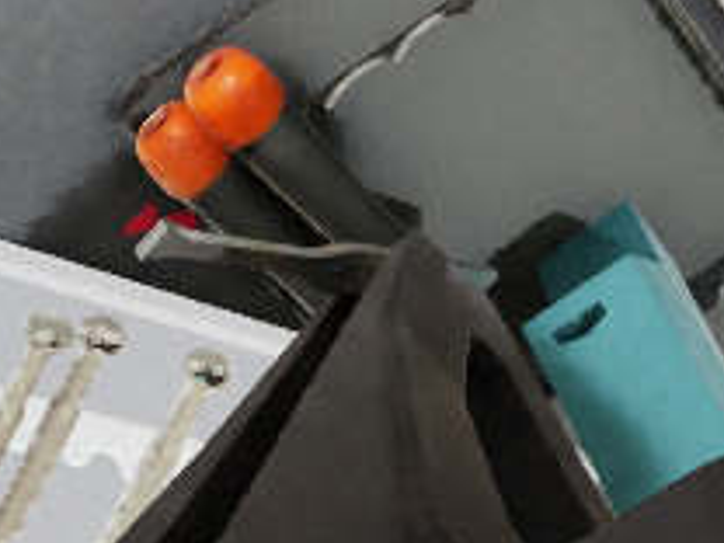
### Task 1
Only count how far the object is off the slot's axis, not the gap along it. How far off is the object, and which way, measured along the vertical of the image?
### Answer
2.4 mm toward the top
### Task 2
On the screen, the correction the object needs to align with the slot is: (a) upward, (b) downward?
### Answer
(b) downward
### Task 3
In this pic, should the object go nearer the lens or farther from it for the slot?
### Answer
Nearer
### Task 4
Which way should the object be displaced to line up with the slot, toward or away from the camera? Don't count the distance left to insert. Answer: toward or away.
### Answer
toward
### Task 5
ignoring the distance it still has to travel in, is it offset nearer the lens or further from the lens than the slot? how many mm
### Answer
further from the lens, 8.2 mm
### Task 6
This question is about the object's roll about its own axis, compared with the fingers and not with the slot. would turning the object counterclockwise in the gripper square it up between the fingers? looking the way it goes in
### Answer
no
